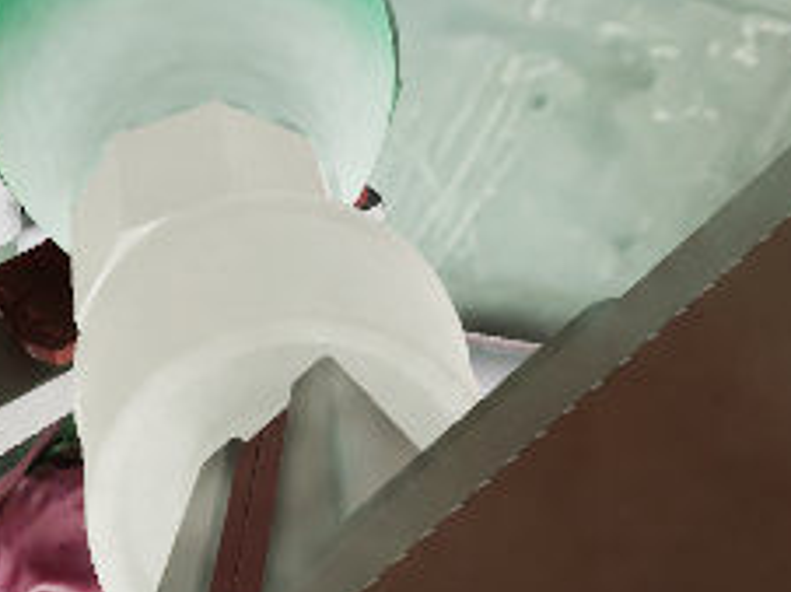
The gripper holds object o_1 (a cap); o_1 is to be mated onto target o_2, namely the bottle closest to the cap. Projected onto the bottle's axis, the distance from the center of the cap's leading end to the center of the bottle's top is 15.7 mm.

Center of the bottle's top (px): (222, 322)
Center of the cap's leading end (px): (267, 370)
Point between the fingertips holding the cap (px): (375, 533)
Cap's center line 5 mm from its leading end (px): (273, 395)
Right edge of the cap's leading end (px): (460, 338)
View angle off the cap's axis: 23 deg
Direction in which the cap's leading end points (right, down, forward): [-0.02, -0.24, 0.97]
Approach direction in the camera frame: [-0.04, -0.46, 0.89]
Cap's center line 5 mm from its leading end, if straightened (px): (274, 408)
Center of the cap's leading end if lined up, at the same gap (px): (239, 432)
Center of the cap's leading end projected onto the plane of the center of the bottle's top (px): (248, 263)

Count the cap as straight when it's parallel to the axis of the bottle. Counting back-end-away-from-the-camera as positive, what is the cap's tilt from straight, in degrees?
-13 degrees

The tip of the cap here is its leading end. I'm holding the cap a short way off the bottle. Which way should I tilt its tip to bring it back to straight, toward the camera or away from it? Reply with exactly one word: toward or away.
toward

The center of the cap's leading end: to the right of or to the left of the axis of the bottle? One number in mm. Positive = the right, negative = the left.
3.1

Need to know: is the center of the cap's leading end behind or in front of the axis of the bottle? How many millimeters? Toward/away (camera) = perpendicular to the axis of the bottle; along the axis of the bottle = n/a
5.7 mm in front

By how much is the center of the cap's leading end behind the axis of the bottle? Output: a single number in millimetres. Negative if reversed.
-5.7
